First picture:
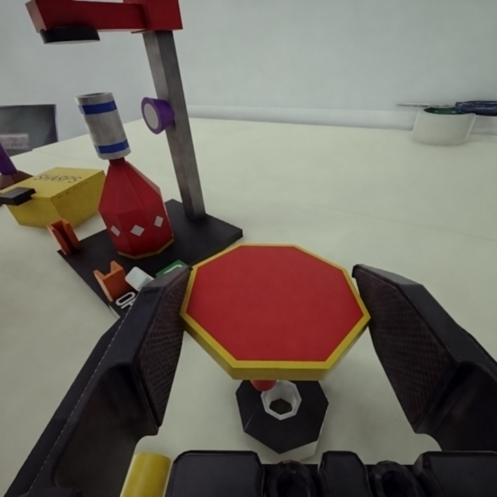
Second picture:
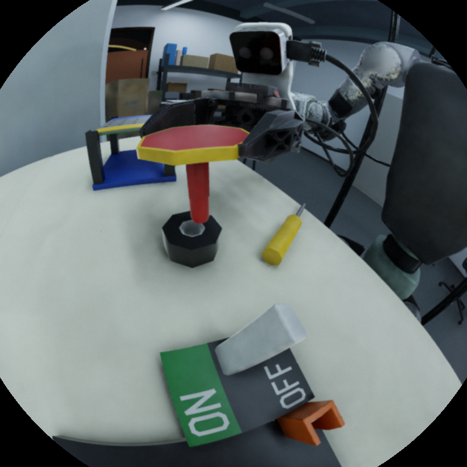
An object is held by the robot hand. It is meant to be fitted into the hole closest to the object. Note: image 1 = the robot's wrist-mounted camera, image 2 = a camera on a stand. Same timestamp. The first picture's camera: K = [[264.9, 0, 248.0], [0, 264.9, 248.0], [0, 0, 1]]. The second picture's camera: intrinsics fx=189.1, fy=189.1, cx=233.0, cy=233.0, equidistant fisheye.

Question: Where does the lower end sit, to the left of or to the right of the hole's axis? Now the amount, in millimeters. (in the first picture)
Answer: left, 8.6 mm
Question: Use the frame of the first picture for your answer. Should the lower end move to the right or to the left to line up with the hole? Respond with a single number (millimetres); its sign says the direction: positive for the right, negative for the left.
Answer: 8.6
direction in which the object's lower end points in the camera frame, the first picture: [-0.03, 0.84, 0.55]
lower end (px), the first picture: (263,380)
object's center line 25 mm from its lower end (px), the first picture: (266,348)
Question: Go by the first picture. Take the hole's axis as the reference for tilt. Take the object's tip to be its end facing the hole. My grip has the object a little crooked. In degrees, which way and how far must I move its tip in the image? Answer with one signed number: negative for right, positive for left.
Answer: -5.0°
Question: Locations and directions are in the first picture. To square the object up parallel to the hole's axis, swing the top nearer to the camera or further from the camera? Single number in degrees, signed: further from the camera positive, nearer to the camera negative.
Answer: -4.0
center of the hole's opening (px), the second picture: (192,227)
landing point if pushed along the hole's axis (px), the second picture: (199,233)
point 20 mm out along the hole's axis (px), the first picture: (281,377)
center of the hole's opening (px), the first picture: (280,397)
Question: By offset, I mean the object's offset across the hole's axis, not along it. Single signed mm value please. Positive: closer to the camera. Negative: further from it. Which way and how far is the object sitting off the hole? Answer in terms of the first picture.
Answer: -1.4
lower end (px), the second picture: (200,218)
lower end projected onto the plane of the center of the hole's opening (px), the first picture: (264,394)
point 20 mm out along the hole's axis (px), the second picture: (192,206)
